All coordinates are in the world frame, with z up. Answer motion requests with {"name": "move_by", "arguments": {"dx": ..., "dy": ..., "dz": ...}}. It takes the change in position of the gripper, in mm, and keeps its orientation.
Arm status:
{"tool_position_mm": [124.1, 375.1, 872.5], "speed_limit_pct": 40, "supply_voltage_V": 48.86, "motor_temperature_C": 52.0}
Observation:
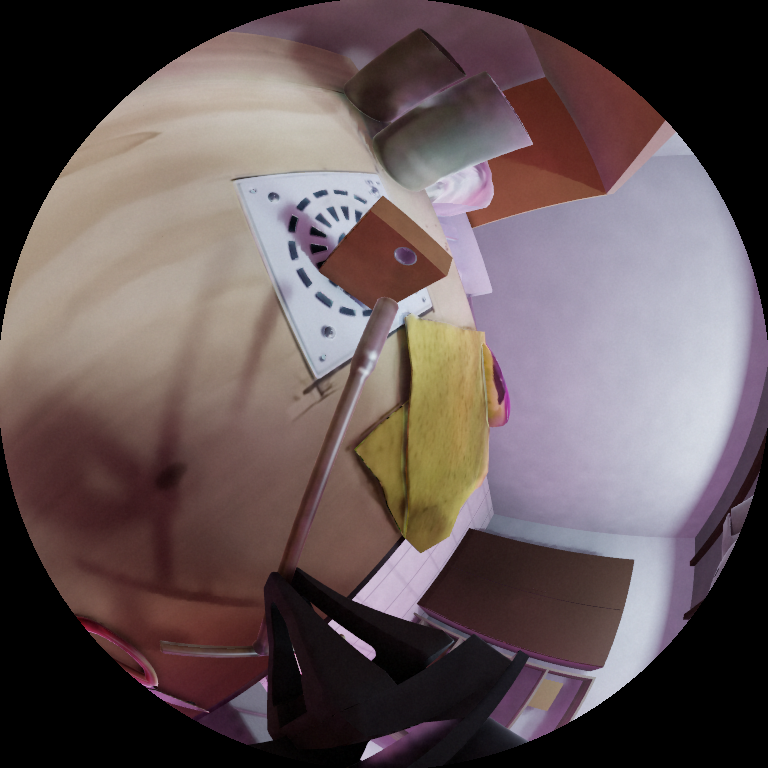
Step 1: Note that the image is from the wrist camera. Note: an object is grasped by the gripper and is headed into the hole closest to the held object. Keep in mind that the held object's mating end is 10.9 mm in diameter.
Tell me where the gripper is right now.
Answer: [124.1, 375.1, 872.5]
